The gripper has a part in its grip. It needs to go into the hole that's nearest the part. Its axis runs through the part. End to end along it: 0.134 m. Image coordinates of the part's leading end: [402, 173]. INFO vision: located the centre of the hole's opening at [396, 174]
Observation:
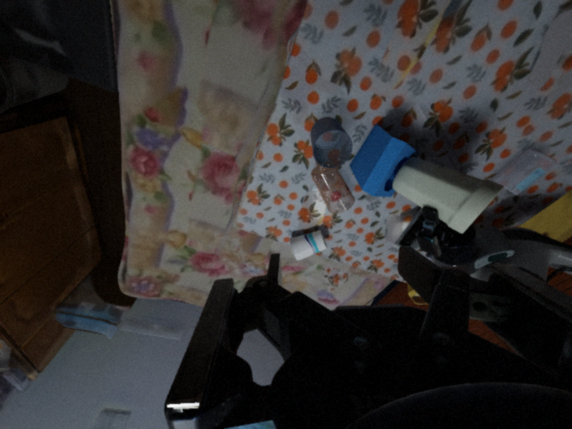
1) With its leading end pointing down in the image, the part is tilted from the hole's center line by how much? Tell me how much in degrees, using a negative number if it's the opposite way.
0

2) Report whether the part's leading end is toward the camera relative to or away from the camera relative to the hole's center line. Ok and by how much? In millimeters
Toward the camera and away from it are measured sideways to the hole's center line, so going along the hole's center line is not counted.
Unclear from this view: probably between 10 mm away and 35 mm away. I'd look again from closer, or from another side.
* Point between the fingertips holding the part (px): [441, 186]
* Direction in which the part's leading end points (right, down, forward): [-0.62, -0.55, 0.56]
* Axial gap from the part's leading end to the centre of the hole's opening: 3 mm
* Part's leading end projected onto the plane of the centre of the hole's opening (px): [401, 172]
